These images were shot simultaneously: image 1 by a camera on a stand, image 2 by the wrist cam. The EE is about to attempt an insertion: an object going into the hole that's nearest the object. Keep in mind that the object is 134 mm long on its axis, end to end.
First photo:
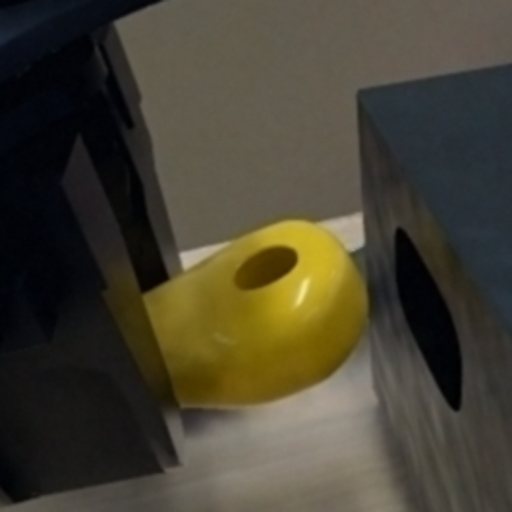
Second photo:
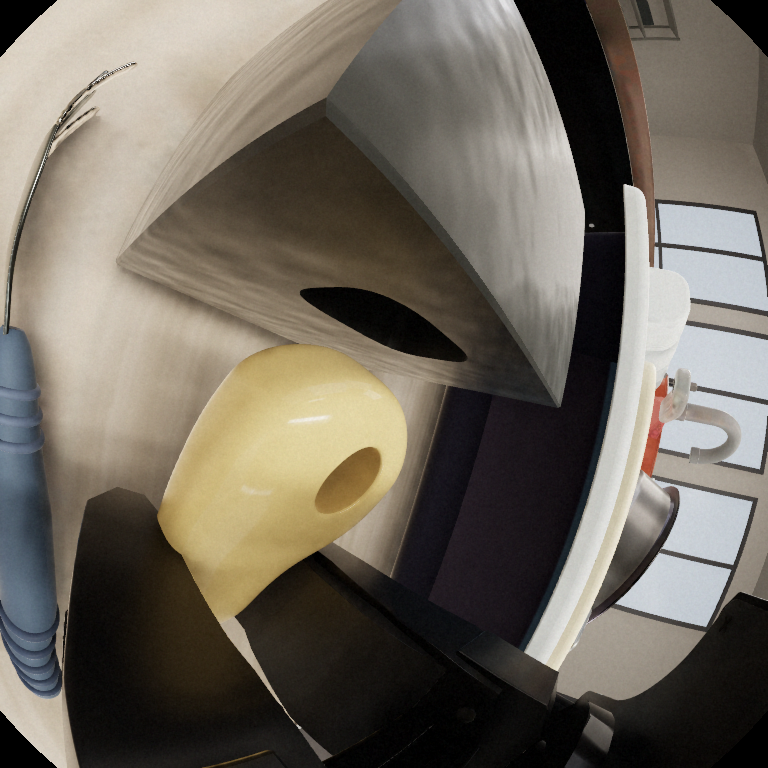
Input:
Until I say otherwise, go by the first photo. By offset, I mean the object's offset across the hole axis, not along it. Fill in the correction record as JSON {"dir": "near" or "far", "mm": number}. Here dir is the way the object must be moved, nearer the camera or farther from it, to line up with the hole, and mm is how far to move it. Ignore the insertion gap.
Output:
{"dir": "near", "mm": 3.1}
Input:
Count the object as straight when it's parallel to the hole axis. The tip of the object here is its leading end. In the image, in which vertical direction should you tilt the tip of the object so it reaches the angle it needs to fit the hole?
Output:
Down
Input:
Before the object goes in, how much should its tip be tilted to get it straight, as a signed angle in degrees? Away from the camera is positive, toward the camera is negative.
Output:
+19°
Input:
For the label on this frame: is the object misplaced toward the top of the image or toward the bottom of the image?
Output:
Top
